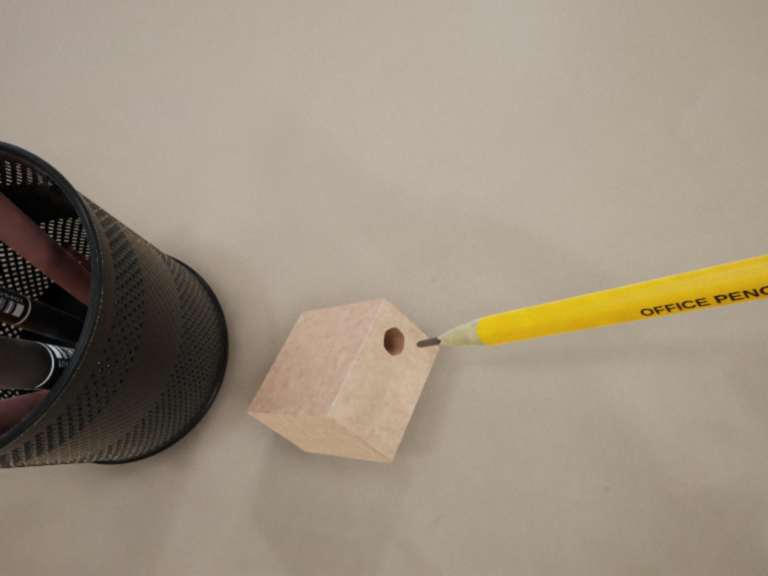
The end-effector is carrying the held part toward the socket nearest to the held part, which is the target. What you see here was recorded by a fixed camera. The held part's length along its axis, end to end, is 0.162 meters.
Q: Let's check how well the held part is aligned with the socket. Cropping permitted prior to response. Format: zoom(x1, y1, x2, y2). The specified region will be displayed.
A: zoom(350, 260, 480, 390)
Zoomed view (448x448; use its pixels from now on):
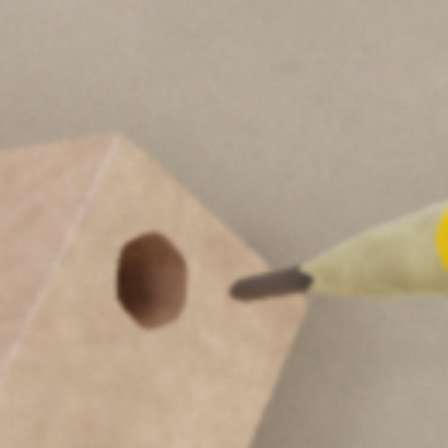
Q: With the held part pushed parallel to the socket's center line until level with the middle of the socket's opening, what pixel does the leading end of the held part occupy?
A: (161, 297)
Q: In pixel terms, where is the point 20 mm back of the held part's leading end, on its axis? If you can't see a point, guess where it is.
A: (414, 256)
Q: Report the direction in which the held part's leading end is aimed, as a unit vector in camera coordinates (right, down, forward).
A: [-0.62, 0.20, 0.76]
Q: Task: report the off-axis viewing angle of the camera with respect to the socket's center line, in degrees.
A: 42°
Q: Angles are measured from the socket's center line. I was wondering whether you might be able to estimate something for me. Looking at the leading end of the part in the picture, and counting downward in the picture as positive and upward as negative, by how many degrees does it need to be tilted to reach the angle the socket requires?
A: -5°
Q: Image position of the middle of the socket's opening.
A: (152, 280)
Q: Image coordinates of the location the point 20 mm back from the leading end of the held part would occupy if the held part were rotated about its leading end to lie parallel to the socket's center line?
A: (421, 278)
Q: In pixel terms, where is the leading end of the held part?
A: (232, 292)
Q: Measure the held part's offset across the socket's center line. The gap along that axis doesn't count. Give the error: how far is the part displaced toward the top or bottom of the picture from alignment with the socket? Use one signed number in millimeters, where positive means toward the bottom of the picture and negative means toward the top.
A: +1 mm
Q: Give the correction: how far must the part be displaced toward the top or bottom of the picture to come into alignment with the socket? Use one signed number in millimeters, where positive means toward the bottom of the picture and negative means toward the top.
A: -1 mm
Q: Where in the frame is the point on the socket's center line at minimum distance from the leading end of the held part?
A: (223, 274)
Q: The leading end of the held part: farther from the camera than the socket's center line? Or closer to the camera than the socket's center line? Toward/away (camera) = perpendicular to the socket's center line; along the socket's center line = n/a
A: Farther
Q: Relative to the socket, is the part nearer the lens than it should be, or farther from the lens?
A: Farther
